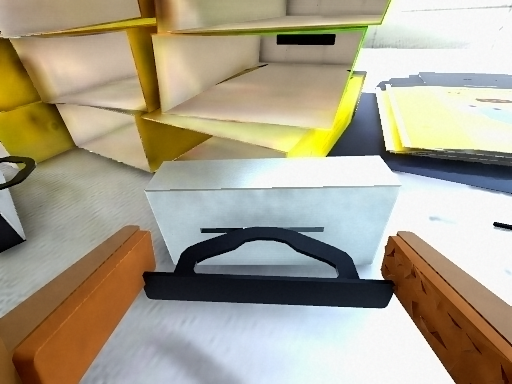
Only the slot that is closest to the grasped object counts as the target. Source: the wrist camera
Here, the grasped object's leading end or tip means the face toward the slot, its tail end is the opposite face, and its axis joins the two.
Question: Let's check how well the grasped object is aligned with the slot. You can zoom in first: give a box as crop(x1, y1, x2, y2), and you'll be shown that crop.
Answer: crop(90, 90, 380, 380)
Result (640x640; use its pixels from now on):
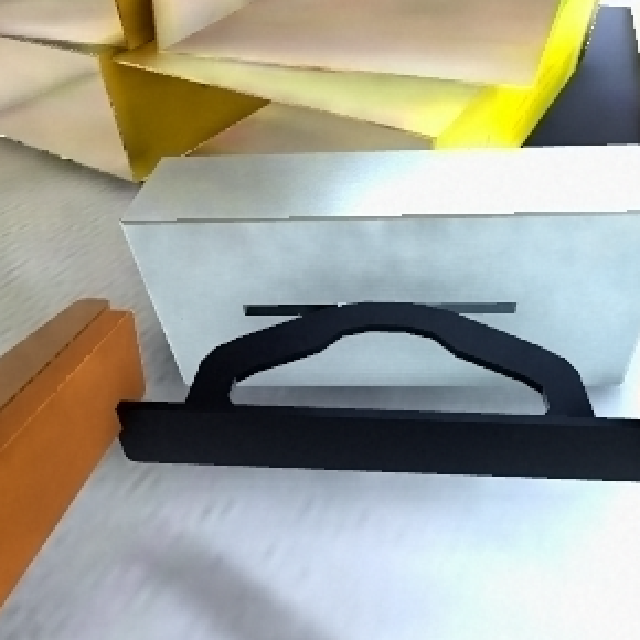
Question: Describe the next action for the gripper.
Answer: Tilt the grasped object's tail end 5 degrees away from the camera, pivoting on its leading end. Twist it 2 degrees counterclockwise, as seen from its tail end. Move the grasped object 0.18 cm left and 1.41 cm away from the camera. Then push it straight in.
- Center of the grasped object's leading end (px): (388, 305)
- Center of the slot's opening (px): (377, 309)
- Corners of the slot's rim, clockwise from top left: (242, 305), (516, 302), (514, 313), (245, 315)
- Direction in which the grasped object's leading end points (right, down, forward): [0.05, -0.53, 0.85]
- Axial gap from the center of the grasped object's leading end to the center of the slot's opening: 1.28 cm
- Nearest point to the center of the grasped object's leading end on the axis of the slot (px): (376, 363)
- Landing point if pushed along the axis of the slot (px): (388, 252)
